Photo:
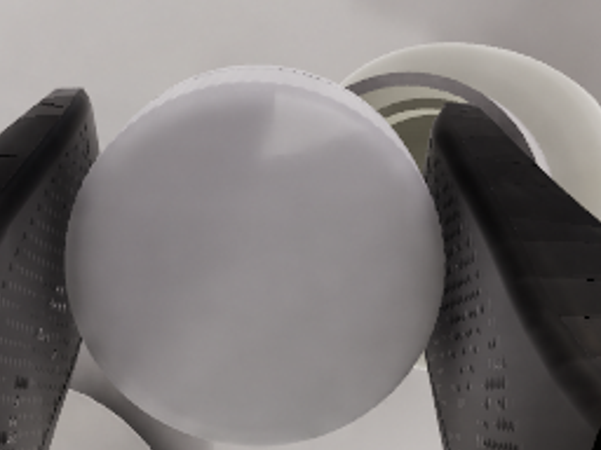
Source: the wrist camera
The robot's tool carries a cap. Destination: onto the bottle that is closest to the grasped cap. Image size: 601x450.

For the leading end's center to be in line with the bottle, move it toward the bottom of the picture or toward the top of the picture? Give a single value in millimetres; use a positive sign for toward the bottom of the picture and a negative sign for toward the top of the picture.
-3
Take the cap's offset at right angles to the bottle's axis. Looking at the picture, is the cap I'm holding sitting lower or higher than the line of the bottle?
lower
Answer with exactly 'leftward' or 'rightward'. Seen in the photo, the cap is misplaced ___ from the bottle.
leftward
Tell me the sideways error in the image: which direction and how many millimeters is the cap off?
Left, 15 mm
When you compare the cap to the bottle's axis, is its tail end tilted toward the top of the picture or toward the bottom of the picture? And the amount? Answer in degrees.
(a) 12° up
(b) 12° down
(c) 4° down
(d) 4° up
b
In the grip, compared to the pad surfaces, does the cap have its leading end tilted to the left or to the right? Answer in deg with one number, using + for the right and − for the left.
0
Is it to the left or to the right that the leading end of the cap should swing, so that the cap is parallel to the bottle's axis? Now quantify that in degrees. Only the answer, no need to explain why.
17° right
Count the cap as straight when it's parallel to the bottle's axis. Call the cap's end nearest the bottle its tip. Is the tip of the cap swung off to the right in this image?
No.
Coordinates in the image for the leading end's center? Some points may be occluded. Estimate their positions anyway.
(258, 234)
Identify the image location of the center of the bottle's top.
(404, 210)
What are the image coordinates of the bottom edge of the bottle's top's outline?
(404, 350)
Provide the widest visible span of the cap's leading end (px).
339
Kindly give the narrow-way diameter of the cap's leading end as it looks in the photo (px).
324
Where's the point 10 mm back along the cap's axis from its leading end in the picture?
(255, 256)
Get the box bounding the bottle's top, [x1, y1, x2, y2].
[271, 71, 545, 348]
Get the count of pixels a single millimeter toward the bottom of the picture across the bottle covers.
8.4
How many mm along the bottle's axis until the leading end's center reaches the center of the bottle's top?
Hard to tell when looking along the axis: probably 7 to 20 mm. A side view would help.
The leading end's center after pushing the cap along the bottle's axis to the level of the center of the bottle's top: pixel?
(281, 232)
